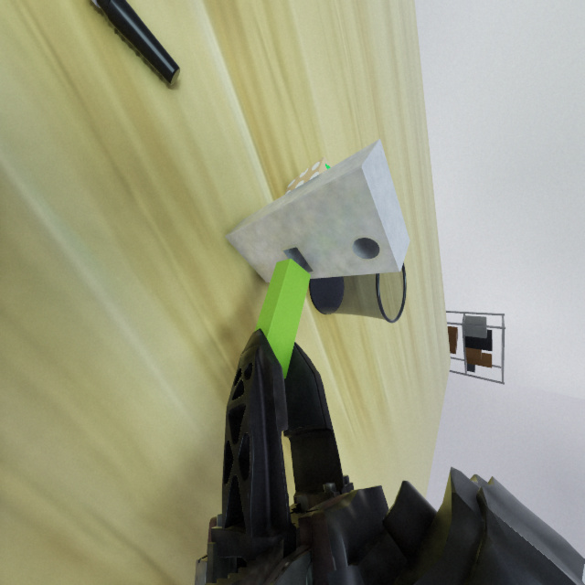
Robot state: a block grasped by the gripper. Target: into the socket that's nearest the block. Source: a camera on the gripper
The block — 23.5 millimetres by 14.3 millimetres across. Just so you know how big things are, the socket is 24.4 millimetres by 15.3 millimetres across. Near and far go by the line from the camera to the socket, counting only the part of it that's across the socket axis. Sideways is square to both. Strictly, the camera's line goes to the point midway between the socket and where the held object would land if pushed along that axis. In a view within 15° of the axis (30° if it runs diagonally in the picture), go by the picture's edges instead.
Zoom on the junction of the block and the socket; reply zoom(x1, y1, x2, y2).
zoom(180, 170, 360, 350)
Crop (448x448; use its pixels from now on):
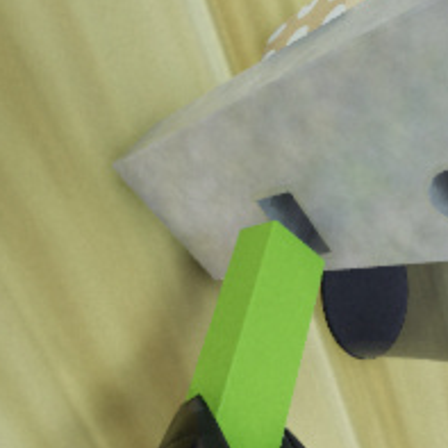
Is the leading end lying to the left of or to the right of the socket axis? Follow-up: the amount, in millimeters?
right, 0.5 mm
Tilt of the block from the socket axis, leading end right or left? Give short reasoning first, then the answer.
Leading end at (283, 244)
50 mm back along its center line: (236, 412)
If it were straight, that would be at (187, 386)
The difference has a component of 56.6 px right
At about 3.99 px/mm, that's 56.6 / 3.99 = 14.2 mm
Its back end leans asin(14.2 / 50) = 16° that way, so its leading end points left
Answer: left
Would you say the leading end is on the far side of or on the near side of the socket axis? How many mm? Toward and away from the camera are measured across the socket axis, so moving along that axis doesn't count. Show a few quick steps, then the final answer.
Leading end at (283, 244), socket at (293, 226)
Gap along the axis ≈ 10.5 mm
Pushed straight in, it lands at (300, 220)
Its miss has a component of 8.9 px to the near side
Scale that way ≈ 1.95 px/mm
Offset = 8.9 / 1.95 = 4.6 mm
Answer: near side, 4.6 mm
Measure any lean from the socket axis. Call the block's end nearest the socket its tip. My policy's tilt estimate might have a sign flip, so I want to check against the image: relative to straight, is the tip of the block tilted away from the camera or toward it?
The tip is tilted toward the camera.
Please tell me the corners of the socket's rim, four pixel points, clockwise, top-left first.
(255, 200), (289, 191), (332, 252), (297, 256)
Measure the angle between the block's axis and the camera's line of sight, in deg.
63 deg
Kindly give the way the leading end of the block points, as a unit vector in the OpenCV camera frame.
[0.24, -0.91, 0.35]
